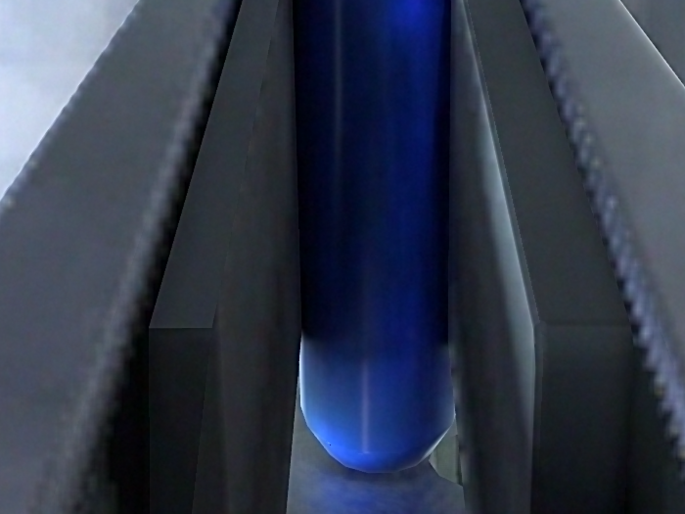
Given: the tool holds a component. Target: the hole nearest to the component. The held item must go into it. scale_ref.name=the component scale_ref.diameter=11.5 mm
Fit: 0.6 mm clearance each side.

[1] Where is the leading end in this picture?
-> (379, 440)
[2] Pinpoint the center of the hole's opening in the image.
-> (515, 459)
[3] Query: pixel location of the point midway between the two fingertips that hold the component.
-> (376, 111)
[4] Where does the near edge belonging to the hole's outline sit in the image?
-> (520, 495)
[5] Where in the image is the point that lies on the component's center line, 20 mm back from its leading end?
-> (378, 190)
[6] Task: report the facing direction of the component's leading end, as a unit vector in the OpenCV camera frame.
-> [0.01, 0.95, 0.31]
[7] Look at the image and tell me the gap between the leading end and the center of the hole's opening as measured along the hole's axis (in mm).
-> 1.3 mm
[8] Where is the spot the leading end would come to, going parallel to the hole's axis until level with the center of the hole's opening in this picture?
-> (380, 458)
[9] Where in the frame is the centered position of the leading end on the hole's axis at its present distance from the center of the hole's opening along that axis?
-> (515, 441)
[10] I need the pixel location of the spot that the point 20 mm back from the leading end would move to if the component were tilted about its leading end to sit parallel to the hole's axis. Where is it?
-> (375, 170)
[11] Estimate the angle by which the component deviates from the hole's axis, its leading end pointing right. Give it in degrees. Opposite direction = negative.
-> -1
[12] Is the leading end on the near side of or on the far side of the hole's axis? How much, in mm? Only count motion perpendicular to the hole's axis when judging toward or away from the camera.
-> 0.0 mm
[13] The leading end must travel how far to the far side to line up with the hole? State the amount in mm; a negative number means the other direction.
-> 0.0
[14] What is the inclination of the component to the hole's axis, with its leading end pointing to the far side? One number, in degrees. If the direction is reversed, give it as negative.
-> 13
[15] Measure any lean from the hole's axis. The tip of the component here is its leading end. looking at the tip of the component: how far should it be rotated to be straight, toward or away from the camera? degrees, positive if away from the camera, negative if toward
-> -13°
